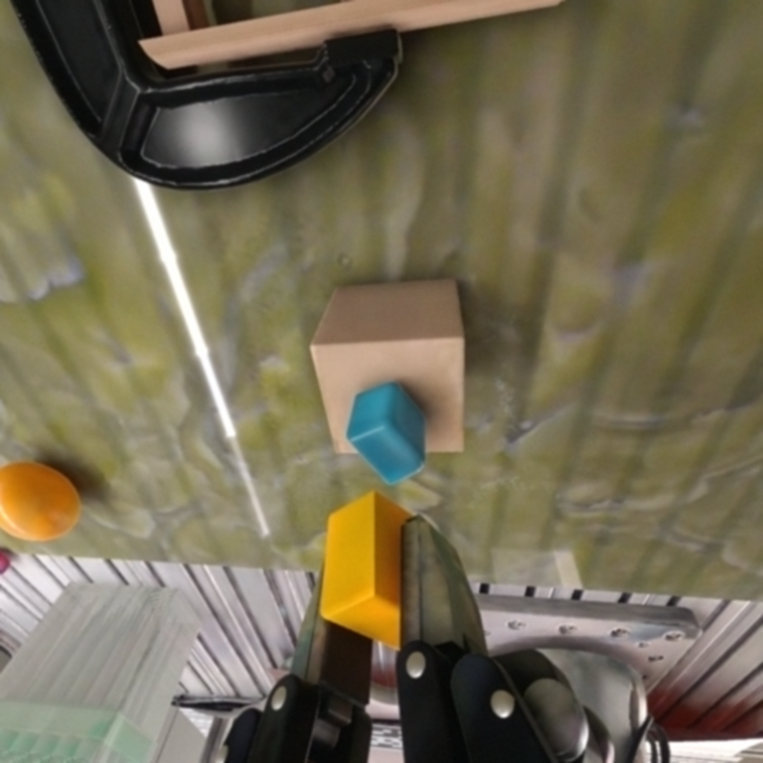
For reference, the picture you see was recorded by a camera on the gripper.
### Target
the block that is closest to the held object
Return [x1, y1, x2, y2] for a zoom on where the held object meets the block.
[280, 350, 590, 660]
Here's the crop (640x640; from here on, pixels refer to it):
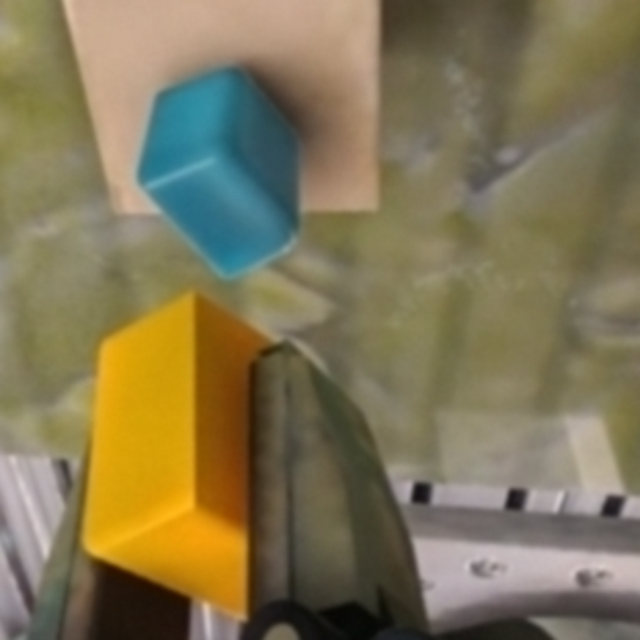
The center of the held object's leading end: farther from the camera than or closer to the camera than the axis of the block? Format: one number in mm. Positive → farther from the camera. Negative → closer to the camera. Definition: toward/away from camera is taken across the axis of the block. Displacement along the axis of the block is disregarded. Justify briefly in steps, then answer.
Leading end at [219, 355], block at [224, 221]
Gap along the axis ≈ 27.6 mm
Pushed straight on, it lands at [231, 226]
Its miss has a component of 3.5 px farther from the camera
Scale that way ≈ 3.84 px/mm
Offset = 3.5 / 3.84 = 0.9 mm
So: 0.9
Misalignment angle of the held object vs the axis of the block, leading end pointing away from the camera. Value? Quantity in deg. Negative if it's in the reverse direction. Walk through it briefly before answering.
If it were straight, the held object would be seen about 55° from end-on
It's seen about 57° from end-on
Its back end leans 57 - 55 = 2° farther from the camera, so its leading end points closer to the camera
So: -2
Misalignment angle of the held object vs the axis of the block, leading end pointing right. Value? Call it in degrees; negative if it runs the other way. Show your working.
Leading end at [219, 355]
30 mm back along its center line: [225, 563]
If it were straight, that would be at [200, 557]
The difference has a component of 25.9 px right
At about 7.82 px/mm, that's 25.9 / 7.82 = 3.3 mm
Its back end leans asin(3.3 / 30) = 6° that way, so its leading end points left
So: -6
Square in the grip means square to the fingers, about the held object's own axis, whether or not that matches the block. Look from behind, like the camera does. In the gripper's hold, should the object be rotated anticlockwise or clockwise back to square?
It should be rotated clockwise by 6 degrees.
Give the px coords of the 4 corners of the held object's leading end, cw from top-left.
[99, 336], [192, 281], [332, 374], [241, 418]
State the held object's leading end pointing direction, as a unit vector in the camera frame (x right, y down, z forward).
[-0.02, -0.62, 0.78]
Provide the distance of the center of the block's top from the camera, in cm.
15.7 cm
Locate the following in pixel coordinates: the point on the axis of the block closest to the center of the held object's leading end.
[210, 351]
